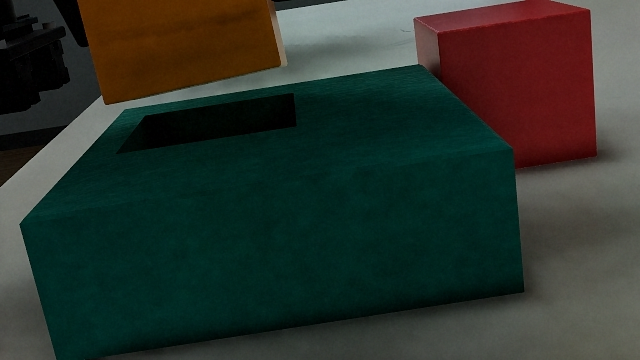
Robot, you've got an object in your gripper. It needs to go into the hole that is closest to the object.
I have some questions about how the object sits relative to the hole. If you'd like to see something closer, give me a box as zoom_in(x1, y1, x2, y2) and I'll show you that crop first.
zoom_in(10, 0, 320, 310)
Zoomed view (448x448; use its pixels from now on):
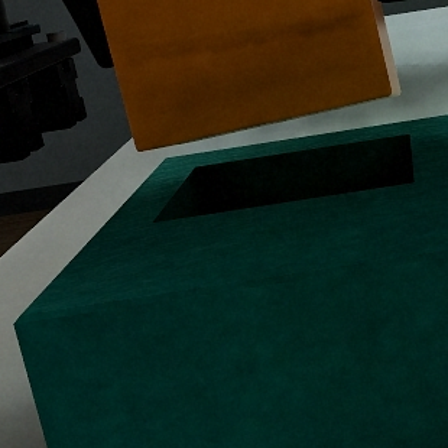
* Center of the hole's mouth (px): (293, 174)
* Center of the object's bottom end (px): (282, 121)
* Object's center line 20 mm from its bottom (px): (253, 3)
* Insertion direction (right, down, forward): [0.15, 0.95, 0.29]
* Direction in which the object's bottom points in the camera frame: [0.22, 0.97, 0.14]
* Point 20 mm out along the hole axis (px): (271, 57)
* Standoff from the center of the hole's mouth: 9.3 mm
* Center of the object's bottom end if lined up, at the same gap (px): (283, 120)
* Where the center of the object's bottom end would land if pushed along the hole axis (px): (292, 174)

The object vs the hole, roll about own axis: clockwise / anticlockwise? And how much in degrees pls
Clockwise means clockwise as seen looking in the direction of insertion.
Clockwise, 1°

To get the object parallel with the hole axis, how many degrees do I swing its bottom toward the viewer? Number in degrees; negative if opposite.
-9

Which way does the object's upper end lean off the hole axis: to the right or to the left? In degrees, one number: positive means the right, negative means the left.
-3

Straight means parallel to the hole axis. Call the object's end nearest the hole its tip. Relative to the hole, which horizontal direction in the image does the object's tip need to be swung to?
Left

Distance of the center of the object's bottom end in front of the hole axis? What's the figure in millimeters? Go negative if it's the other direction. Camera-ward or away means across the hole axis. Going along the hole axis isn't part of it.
0.3

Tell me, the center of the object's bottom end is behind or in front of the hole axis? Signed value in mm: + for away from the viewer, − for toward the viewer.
-0.3

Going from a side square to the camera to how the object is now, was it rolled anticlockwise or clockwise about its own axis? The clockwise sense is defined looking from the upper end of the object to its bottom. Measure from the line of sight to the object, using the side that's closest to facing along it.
Clockwise
